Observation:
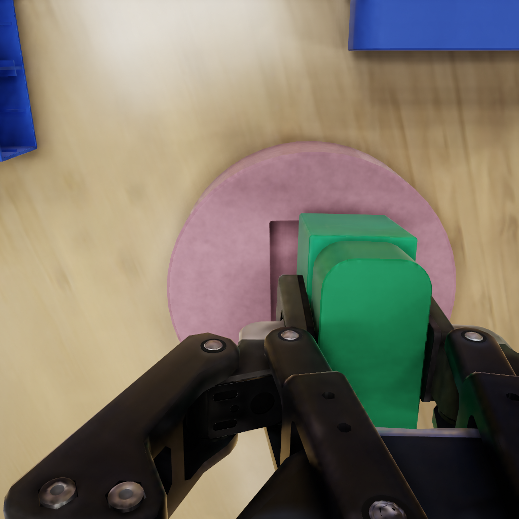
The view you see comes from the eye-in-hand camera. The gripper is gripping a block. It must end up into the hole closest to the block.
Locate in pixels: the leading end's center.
(337, 298)

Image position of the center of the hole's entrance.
(310, 297)

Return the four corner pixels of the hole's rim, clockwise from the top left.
(269, 220), (354, 219), (347, 366), (271, 367)

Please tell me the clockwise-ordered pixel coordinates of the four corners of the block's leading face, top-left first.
(299, 212), (386, 214), (372, 376), (292, 374)

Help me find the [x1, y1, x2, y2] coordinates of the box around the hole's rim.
[269, 219, 354, 367]

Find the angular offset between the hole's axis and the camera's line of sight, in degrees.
25°

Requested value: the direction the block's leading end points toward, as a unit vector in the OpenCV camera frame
[0.00, -0.25, 0.97]

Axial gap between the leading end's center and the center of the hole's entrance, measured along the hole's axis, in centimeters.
1.25 cm

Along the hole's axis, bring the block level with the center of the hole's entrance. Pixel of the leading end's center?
(333, 284)

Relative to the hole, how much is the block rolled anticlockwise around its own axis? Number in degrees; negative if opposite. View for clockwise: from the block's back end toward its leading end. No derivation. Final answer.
-3

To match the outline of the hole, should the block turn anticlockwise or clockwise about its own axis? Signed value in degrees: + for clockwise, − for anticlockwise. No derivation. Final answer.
-3

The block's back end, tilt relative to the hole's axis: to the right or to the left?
right

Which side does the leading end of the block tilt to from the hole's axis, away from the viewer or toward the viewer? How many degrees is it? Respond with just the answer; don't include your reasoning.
away, 6°

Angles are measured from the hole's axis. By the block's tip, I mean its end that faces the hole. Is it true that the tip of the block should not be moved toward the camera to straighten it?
No

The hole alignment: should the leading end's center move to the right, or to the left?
left

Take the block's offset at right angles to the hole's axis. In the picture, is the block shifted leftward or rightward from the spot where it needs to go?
It's shifted rightward.

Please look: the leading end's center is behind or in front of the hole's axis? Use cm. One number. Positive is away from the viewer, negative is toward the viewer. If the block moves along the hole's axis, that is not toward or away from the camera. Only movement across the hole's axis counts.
-0.32

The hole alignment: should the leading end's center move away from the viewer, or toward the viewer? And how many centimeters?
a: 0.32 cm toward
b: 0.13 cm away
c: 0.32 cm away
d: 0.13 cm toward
c
